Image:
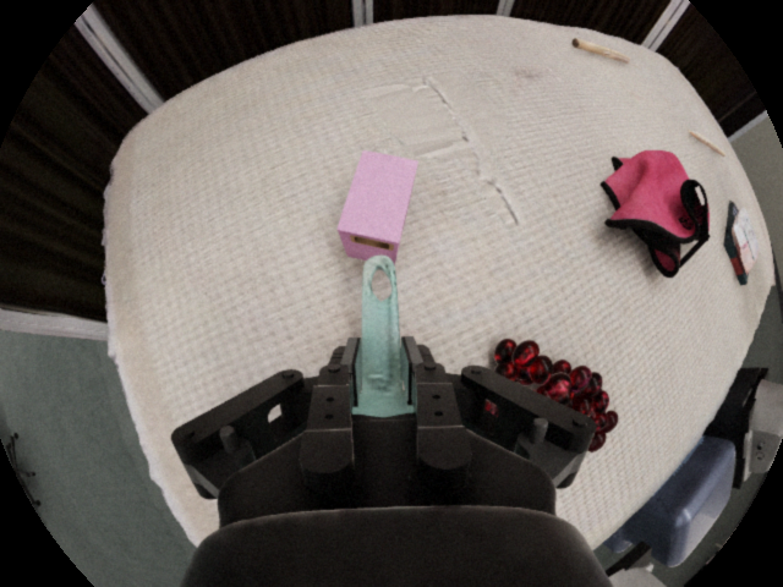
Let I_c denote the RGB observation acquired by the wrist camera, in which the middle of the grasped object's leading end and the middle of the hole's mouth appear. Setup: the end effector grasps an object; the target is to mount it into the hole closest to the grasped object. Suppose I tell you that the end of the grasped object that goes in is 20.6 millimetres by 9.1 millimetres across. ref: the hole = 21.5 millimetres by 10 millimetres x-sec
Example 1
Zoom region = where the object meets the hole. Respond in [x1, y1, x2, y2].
[310, 200, 490, 380]
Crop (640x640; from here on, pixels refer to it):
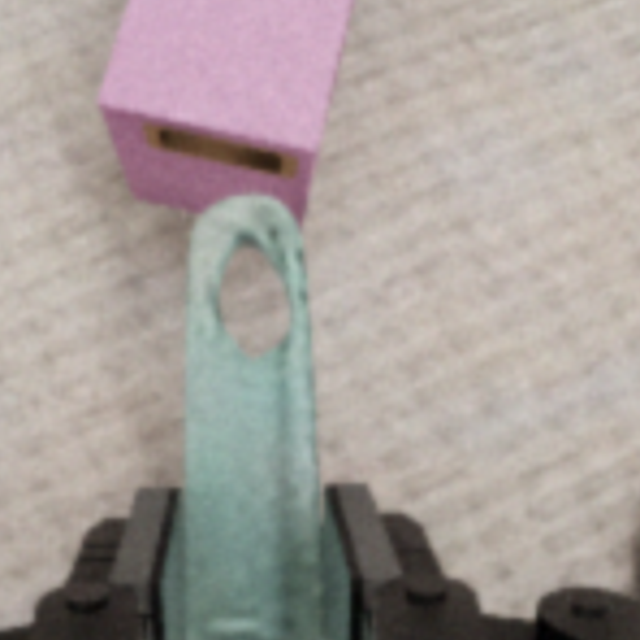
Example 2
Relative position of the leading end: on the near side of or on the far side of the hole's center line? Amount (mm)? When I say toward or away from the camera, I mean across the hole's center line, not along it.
Hard to tell from this view: somewhere between 7 mm to the near side and 3 mm to the far side. I'd look again from closer, or from another side.
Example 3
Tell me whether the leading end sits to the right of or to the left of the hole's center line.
Right
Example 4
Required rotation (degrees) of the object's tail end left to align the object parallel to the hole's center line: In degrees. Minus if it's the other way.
15
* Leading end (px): x=247, y=199
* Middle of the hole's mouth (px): x=220, y=151
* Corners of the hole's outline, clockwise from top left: x=157, y=127, x=282, y=155, x=280, y=174, x=162, y=147
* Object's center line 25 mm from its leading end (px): x=250, y=350
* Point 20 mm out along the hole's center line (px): x=192, y=262
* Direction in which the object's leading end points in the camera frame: [-0.03, -0.99, 0.15]
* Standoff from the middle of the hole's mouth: 8 mm
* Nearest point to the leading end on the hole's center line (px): x=208, y=196
